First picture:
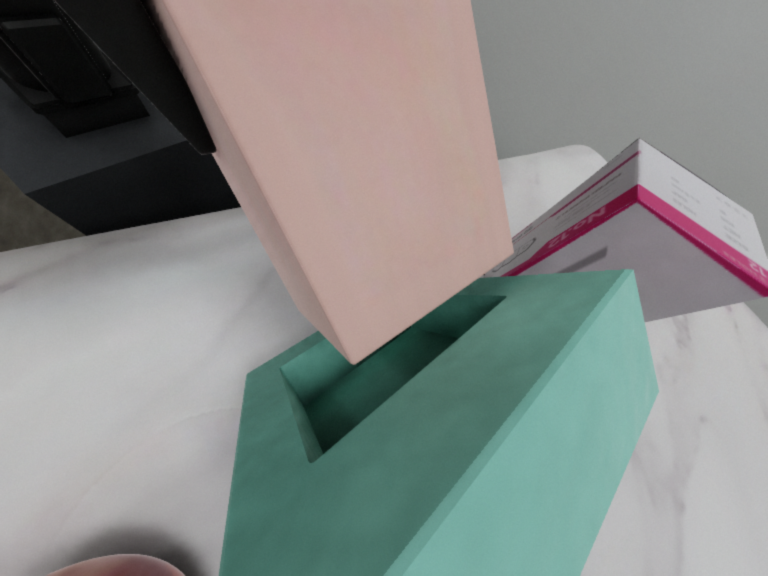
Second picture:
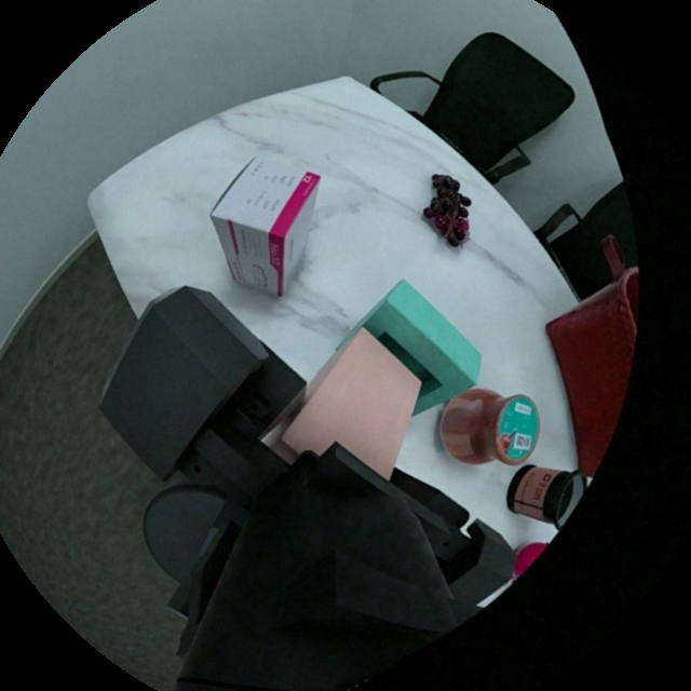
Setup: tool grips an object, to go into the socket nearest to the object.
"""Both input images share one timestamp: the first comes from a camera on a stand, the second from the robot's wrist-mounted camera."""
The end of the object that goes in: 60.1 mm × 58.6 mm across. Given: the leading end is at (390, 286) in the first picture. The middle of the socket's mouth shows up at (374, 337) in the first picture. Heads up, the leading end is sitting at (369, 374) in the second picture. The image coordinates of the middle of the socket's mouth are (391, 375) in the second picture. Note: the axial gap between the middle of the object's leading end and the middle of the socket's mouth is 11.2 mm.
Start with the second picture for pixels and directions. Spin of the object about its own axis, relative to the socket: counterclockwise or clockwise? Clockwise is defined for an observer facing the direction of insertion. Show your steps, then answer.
Across its leading end, its midline runs from (340, 348) to (396, 399)
Matched to the socket, that would run from (339, 349) to (397, 398)
So it's rolled about 2° clockwise
Answer: clockwise

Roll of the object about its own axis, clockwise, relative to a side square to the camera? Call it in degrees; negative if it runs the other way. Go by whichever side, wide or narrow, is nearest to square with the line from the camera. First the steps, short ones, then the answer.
Across its leading end, its midline runs from (340, 348) to (396, 399)
Square to the camera, that would run from (335, 355) to (403, 392)
So it's rolled about 18° clockwise
Answer: 18

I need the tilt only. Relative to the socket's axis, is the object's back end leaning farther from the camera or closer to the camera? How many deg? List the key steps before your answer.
Leading end at (369, 374)
50 mm back along its center line: (343, 420)
If it were straight, that would be at (338, 423)
The difference has a component of 4.7 px closer to the camera
At about 0.72 px/mm, that's 4.7 / 0.72 = 6.5 mm
Its back end leans asin(6.5 / 50) = 7° that way, so its leading end points farther from the camera
Answer: closer, 7 deg

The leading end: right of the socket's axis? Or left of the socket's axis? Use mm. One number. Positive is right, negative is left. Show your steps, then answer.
Leading end at (369, 374), socket at (391, 375)
Gap along the axis ≈ 11.2 mm
Pushed straight in, it lands at (374, 365)
Its miss has a component of 20.0 px left
Scale that way ≈ 1.25 px/mm
Offset = 20.0 / 1.25 = 16.0 mm
Answer: -16.0

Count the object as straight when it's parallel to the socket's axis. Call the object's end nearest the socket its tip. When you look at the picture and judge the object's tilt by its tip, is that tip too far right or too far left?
The tip is too far left.

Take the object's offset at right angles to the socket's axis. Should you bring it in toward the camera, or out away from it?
Out away from it

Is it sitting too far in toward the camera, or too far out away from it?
Too far in toward the camera
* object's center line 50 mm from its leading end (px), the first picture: (333, 138)
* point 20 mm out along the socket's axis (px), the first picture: (347, 284)
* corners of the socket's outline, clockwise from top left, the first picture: (279, 367), (396, 293), (508, 295), (308, 469)
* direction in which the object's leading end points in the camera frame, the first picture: [0.35, 0.88, 0.33]
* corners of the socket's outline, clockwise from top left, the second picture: (345, 367), (384, 331), (444, 385), (396, 410)
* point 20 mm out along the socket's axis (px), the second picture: (382, 393)
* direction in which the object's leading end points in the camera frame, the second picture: [0.39, -0.52, 0.76]
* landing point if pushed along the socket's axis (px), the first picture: (403, 313)
